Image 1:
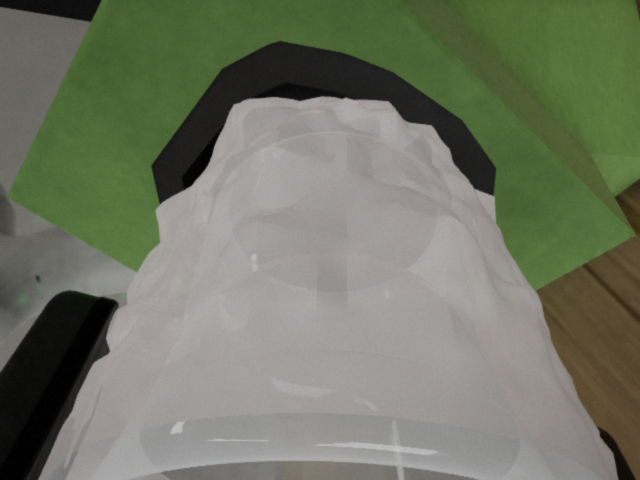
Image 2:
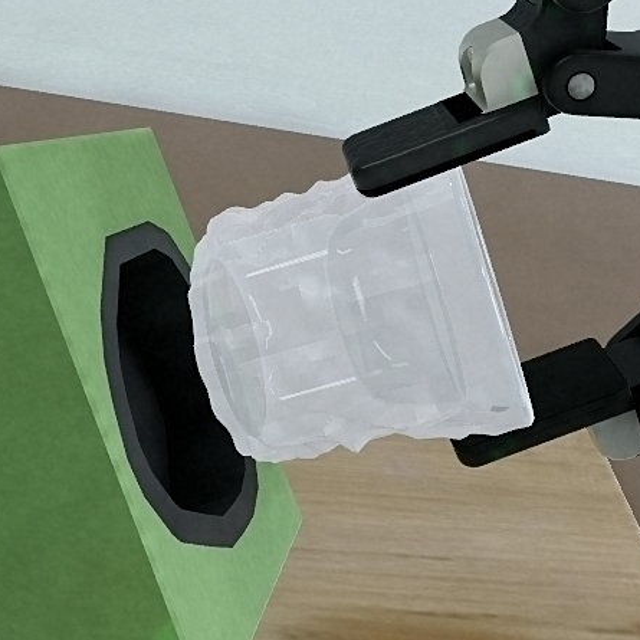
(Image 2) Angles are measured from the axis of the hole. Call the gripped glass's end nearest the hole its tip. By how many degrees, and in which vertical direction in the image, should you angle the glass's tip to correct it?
5° down
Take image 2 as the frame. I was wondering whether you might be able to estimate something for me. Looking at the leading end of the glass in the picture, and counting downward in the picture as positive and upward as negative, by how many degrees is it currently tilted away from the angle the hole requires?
-5°
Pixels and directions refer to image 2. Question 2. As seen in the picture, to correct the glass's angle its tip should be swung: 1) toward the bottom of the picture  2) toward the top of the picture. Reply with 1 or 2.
1
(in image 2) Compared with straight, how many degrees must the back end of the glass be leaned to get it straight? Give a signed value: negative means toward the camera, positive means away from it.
-2°
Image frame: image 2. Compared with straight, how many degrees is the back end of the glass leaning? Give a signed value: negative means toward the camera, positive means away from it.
+2°
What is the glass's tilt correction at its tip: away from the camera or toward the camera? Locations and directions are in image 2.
The tip needs 2° away from the camera.
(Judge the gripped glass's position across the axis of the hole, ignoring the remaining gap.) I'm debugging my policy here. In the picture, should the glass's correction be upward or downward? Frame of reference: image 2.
Downward
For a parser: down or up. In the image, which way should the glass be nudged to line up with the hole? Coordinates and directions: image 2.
down
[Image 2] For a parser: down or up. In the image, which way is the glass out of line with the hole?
up
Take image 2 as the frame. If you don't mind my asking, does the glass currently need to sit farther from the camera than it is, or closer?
closer
